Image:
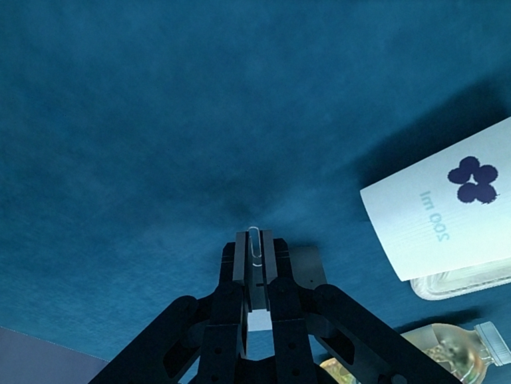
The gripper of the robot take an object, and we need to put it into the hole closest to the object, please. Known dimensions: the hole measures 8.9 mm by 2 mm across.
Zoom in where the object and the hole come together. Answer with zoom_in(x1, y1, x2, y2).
zoom_in(210, 200, 310, 300)
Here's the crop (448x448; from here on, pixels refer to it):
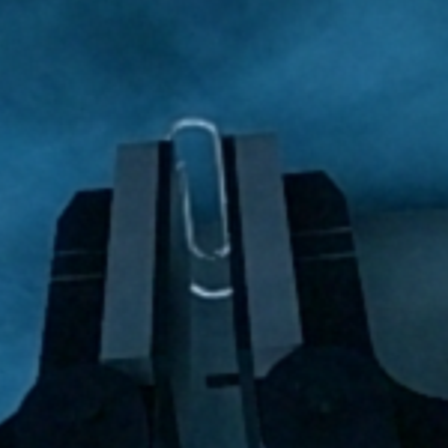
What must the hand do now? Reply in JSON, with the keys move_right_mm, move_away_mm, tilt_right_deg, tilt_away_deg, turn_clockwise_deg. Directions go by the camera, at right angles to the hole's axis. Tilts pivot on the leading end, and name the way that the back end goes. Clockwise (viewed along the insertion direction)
{"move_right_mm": 3.4, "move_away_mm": 0.5, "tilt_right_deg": 8, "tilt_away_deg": -13, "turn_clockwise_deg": -3}
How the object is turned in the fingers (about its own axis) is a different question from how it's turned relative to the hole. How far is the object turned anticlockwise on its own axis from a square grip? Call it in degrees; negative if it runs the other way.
0.4
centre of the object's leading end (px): (216, 295)
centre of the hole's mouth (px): (236, 379)
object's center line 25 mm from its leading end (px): (197, 141)
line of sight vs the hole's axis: 30.0 degrees
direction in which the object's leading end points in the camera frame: [0.10, 0.85, 0.51]
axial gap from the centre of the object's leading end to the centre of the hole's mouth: 2.1 cm
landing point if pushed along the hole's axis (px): (212, 381)
